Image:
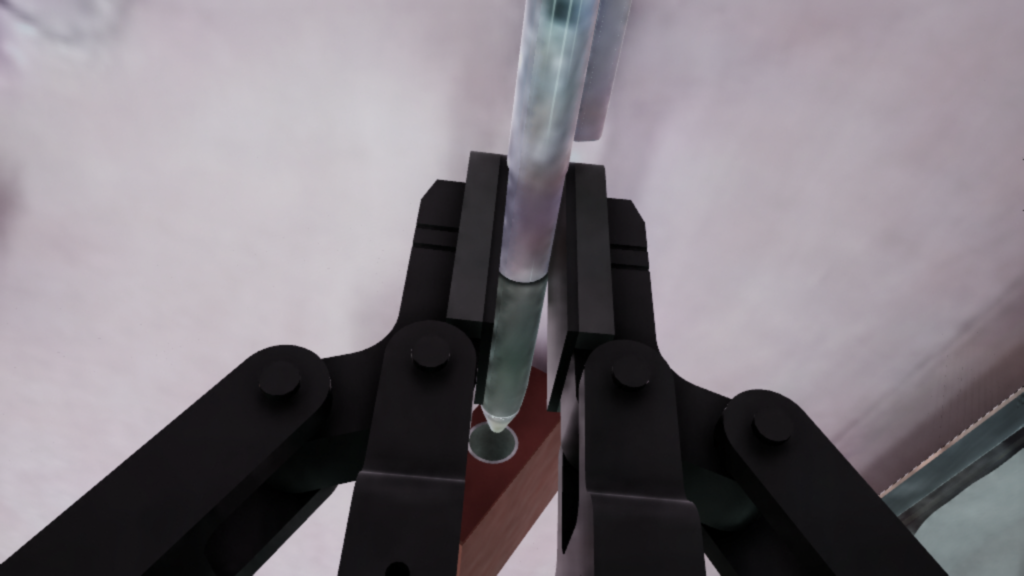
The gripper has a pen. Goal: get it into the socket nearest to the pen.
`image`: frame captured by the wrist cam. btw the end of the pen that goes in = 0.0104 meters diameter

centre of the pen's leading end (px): x=496, y=427
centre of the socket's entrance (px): x=492, y=441
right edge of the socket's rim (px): x=515, y=444
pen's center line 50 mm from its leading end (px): x=519, y=276
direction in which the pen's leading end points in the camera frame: [-0.10, 0.69, 0.72]
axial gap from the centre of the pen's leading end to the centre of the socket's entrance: 8.7 mm
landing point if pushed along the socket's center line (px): x=494, y=450
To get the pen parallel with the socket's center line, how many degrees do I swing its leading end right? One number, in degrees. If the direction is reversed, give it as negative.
1
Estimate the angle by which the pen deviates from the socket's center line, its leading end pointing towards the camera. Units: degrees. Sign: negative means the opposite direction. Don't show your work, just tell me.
-4
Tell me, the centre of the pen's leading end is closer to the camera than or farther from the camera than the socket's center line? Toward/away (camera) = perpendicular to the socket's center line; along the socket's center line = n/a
closer
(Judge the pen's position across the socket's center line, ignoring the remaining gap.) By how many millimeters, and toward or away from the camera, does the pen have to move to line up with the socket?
2.5 mm away from the camera.
